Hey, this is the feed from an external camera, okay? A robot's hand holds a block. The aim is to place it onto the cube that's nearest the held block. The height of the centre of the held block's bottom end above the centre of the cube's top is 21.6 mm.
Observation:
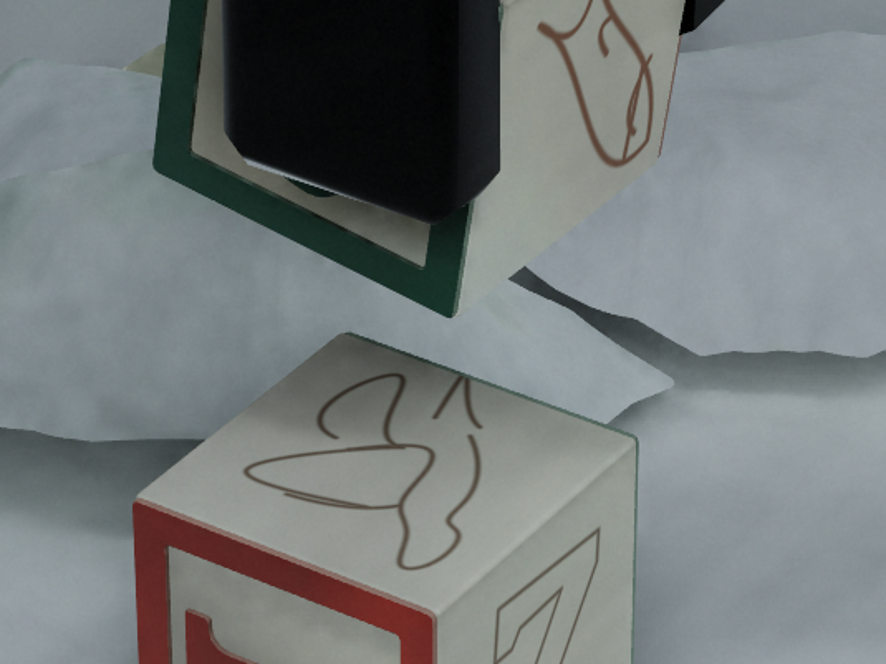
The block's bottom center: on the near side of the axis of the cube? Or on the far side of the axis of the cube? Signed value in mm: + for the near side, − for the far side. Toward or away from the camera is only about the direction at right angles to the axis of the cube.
-11
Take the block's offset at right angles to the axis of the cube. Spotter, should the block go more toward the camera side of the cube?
Yes
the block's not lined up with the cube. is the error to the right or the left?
to the right
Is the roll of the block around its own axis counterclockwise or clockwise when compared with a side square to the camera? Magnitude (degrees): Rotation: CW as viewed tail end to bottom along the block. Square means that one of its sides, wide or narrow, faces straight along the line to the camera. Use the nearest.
Clockwise, 30°
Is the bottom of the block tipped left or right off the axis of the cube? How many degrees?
Left, 7°
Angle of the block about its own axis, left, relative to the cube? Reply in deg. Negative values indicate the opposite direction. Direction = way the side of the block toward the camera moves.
0
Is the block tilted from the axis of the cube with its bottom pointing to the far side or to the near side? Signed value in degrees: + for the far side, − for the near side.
4
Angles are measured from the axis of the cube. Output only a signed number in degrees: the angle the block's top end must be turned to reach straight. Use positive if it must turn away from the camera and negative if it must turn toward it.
4
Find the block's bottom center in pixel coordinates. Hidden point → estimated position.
(408, 166)
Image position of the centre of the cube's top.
(387, 465)
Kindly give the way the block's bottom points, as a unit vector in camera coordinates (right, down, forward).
[-0.12, 0.78, 0.61]
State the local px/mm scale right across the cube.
12.3
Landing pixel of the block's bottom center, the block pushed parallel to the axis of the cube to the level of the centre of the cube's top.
(409, 390)
